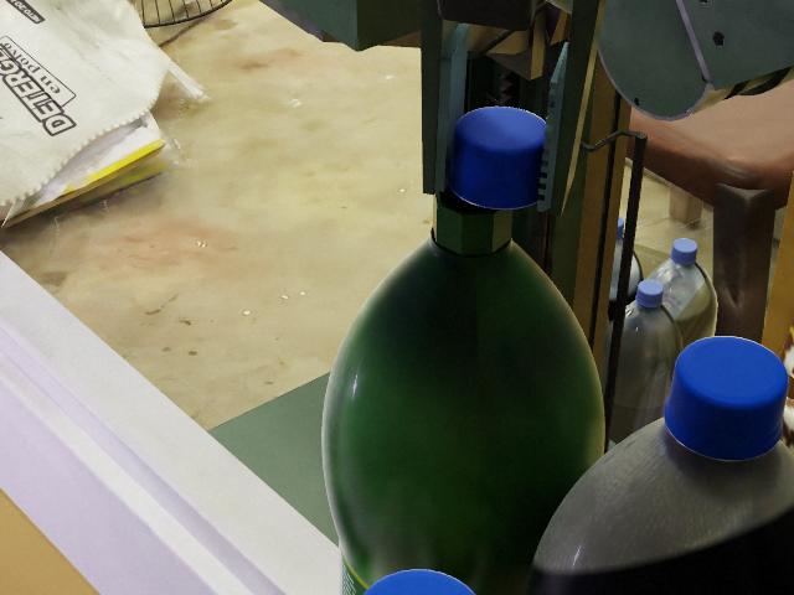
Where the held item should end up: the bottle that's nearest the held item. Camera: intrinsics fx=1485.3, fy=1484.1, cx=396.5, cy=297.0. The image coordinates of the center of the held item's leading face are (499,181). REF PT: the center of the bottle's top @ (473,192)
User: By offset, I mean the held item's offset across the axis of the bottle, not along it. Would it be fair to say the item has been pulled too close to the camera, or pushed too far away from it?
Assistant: pulled

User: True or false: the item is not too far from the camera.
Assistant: True

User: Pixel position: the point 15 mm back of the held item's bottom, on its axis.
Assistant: (502,138)

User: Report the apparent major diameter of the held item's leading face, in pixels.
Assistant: 103 px

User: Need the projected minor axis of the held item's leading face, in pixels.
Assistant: 55 px

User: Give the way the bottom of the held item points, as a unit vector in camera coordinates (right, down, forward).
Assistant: [-0.03, 0.80, 0.60]

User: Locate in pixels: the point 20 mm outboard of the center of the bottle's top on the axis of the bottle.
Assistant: (475,137)

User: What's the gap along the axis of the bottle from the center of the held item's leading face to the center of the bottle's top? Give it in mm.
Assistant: 5.9 mm

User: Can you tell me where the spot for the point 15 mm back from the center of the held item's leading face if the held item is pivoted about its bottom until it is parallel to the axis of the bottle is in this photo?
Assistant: (501,138)

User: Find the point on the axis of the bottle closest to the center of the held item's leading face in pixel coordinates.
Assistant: (473,176)

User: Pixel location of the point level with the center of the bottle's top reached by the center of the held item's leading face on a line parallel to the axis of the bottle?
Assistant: (498,197)
